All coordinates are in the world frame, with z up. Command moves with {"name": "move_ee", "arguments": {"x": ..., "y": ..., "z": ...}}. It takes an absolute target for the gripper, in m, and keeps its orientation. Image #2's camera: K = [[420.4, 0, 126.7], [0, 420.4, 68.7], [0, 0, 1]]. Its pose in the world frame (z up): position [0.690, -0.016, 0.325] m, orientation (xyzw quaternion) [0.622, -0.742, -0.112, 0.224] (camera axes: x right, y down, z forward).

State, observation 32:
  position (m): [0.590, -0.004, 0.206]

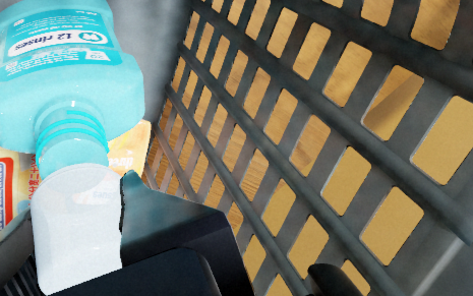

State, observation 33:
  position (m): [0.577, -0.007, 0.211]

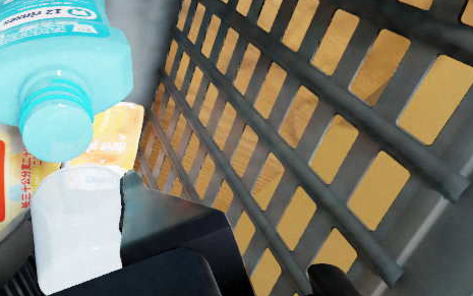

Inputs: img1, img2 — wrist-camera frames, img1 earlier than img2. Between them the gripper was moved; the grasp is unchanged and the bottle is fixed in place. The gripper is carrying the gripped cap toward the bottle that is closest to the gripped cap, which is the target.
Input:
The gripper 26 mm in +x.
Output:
{"name": "move_ee", "arguments": {"x": 0.603, "y": -0.007, "z": 0.211}}
